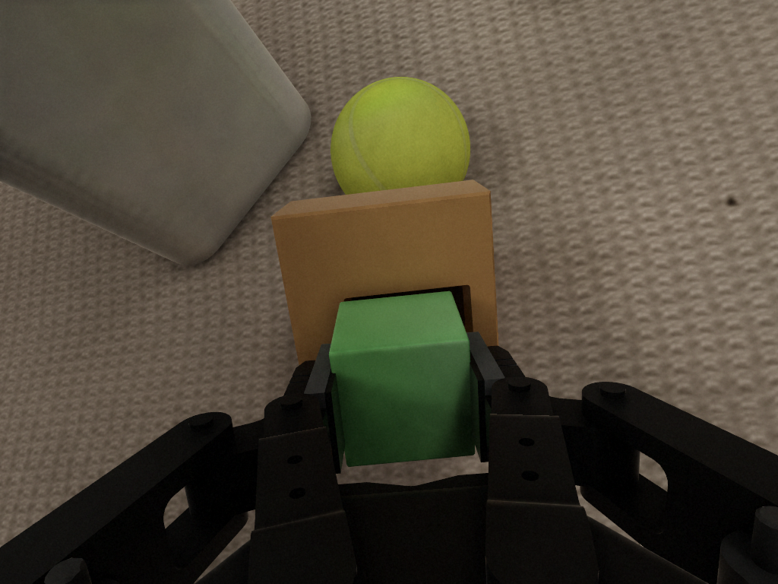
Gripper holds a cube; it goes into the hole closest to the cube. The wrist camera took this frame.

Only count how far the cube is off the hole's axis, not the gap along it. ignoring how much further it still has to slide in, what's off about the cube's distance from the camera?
it's too close

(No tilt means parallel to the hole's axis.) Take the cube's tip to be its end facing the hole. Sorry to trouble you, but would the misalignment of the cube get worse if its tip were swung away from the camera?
No

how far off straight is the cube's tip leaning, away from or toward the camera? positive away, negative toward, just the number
-2.3°

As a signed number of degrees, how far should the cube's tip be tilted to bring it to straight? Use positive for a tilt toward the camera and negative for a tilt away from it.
-2.3°

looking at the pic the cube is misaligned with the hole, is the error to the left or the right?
to the left

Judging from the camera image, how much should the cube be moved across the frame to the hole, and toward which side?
4.0 mm toward the right

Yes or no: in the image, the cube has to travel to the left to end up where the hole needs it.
No
